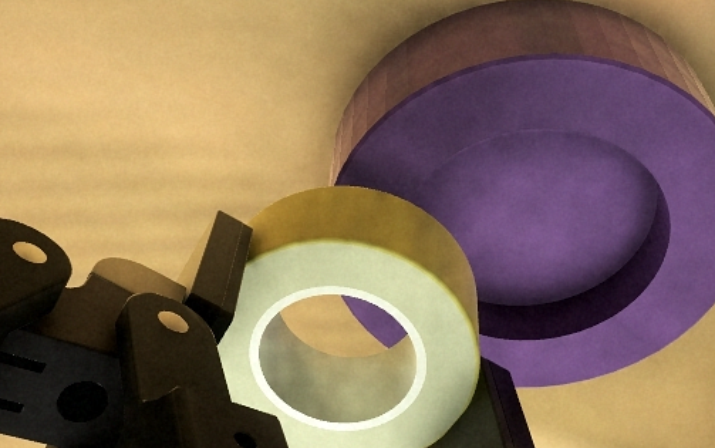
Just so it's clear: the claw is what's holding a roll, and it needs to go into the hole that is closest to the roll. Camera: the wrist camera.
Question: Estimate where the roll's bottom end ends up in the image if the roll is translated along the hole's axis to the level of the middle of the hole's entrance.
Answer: (351, 227)
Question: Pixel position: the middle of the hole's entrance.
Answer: (532, 242)
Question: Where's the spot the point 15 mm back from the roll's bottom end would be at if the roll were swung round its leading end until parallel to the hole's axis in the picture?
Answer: (343, 358)
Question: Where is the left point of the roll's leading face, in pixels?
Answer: (223, 302)
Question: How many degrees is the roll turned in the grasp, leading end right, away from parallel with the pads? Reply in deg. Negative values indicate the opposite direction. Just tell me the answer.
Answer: 0
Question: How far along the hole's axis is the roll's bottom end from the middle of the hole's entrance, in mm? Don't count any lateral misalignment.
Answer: 21 mm
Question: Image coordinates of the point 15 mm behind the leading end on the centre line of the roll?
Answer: (338, 349)
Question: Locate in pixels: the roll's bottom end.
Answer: (347, 298)
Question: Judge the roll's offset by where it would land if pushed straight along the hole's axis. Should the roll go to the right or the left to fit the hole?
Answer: It should go to the right.
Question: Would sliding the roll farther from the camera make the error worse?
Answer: No
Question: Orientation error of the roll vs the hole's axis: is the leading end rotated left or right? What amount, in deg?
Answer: right, 2°
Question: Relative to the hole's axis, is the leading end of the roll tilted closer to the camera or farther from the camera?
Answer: farther
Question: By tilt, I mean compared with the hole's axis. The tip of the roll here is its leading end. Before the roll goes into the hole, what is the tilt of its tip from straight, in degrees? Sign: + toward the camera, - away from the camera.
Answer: -7°
